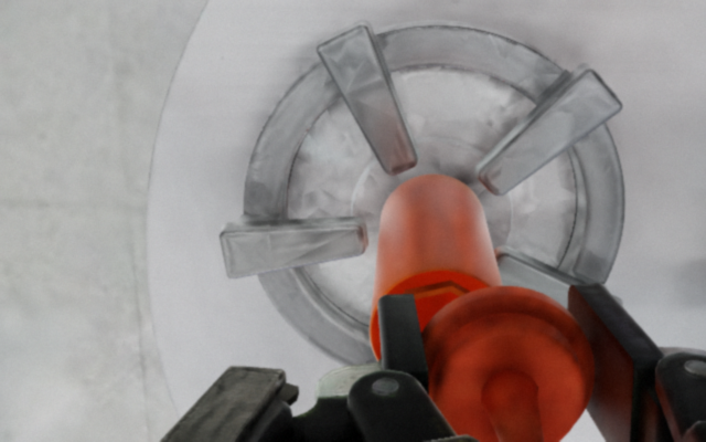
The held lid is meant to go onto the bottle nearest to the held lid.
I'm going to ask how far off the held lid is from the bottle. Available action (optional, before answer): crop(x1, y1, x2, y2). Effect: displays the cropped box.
crop(276, 12, 706, 442)
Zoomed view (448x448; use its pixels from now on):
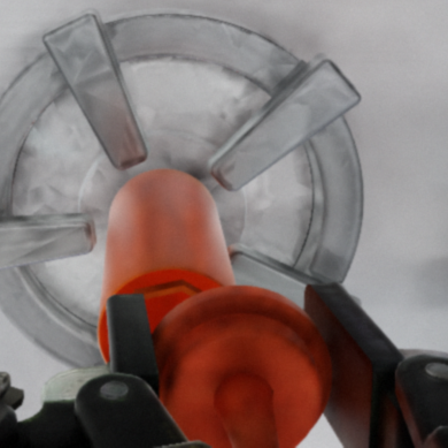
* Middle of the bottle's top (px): (172,343)
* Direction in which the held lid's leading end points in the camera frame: [0.00, -0.28, 0.96]
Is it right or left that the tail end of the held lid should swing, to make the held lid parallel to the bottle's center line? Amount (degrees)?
Left, 4°
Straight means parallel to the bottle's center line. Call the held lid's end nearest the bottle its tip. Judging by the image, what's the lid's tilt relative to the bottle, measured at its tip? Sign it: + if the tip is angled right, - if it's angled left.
-4°
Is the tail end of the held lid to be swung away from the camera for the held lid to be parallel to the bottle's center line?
Yes
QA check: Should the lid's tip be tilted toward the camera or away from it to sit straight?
The tip should be tilted 2° toward the camera.
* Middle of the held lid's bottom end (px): (233,369)
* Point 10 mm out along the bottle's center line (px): (174,364)
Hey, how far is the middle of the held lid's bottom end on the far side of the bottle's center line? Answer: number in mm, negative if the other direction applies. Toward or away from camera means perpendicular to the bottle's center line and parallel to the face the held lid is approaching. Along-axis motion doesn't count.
-9.4
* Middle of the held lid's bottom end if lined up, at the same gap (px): (180,419)
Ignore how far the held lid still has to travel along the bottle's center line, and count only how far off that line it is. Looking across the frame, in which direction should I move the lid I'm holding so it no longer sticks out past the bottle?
To the left.
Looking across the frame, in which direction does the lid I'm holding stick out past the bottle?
To the right.
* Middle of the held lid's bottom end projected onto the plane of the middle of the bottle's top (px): (216,299)
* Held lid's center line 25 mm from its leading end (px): (260,439)
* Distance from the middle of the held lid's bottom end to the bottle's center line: 15.0 mm
